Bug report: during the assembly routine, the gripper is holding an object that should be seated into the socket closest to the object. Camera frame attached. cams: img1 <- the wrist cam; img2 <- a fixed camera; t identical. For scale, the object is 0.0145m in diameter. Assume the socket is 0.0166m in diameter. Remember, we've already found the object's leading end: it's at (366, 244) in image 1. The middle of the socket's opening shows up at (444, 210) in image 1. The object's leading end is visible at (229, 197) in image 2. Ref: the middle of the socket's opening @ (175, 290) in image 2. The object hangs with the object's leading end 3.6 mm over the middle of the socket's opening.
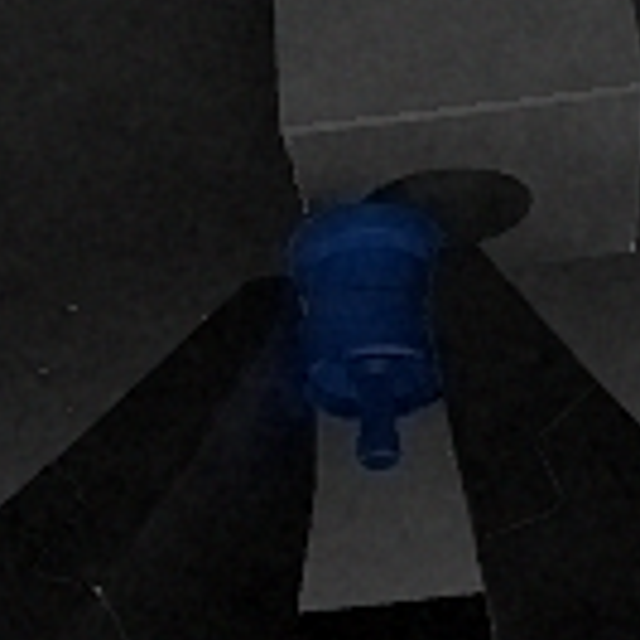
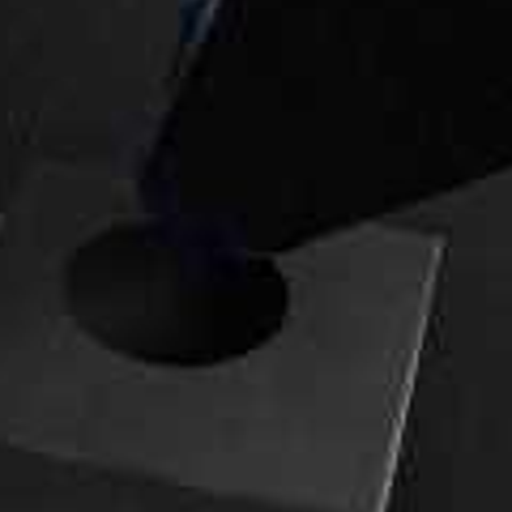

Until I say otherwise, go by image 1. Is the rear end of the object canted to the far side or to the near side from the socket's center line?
near side
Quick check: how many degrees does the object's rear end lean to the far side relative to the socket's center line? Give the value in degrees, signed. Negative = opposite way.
-8
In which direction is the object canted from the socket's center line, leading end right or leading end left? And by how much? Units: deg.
0°
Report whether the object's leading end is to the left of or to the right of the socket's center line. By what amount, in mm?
left, 8 mm
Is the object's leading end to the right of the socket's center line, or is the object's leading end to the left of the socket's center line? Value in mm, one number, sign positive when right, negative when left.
-8
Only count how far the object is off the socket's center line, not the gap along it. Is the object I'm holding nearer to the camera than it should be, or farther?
It's nearer than it should be.
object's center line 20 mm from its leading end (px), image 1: (378, 438)
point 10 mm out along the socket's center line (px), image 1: (454, 307)
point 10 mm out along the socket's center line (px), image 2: (186, 178)
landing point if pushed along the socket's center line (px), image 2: (225, 236)
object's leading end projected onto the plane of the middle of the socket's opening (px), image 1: (363, 209)
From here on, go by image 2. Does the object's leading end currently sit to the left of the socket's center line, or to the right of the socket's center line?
right
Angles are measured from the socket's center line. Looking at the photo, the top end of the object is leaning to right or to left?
right
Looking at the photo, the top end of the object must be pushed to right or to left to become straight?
left
